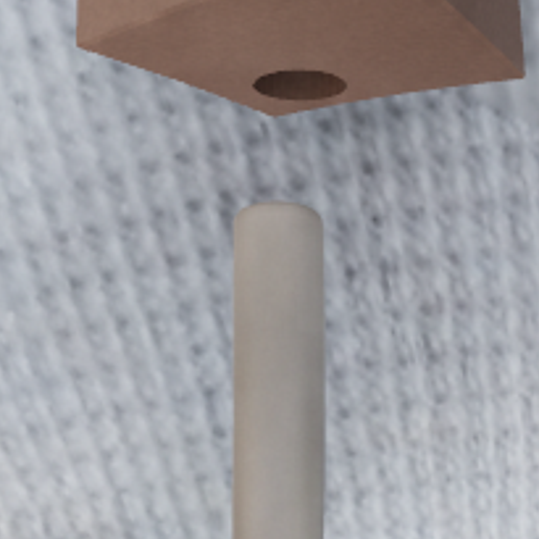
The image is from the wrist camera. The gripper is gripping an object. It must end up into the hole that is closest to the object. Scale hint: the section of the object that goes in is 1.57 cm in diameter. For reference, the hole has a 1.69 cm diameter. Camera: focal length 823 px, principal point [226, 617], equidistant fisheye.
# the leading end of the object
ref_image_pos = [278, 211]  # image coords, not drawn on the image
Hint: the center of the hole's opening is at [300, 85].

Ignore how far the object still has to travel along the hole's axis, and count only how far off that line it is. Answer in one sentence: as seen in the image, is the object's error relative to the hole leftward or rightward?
Its error is leftward.
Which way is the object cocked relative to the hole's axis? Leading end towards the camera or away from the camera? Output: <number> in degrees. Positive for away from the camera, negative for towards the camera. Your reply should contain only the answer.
8
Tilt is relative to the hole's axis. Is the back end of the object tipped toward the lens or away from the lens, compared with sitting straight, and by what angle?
Toward the lens, 8°
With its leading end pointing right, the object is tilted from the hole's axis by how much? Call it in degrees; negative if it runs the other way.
0
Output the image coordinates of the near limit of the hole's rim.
[300, 69]
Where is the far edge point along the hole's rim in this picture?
[299, 100]
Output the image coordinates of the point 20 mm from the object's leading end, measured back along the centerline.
[278, 321]
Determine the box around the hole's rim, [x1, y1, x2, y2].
[253, 69, 346, 100]
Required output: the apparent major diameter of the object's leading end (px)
87
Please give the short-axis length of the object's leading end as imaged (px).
29
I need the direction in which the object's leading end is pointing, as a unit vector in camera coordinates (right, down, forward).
[0.00, -0.99, -0.14]
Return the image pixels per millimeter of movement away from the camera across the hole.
1.8
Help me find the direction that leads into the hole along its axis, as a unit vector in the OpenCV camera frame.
[-0.01, -0.96, -0.29]
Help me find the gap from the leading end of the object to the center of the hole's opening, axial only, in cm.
2.5
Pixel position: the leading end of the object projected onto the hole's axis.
[302, 215]
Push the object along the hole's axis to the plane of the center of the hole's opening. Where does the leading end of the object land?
[275, 78]
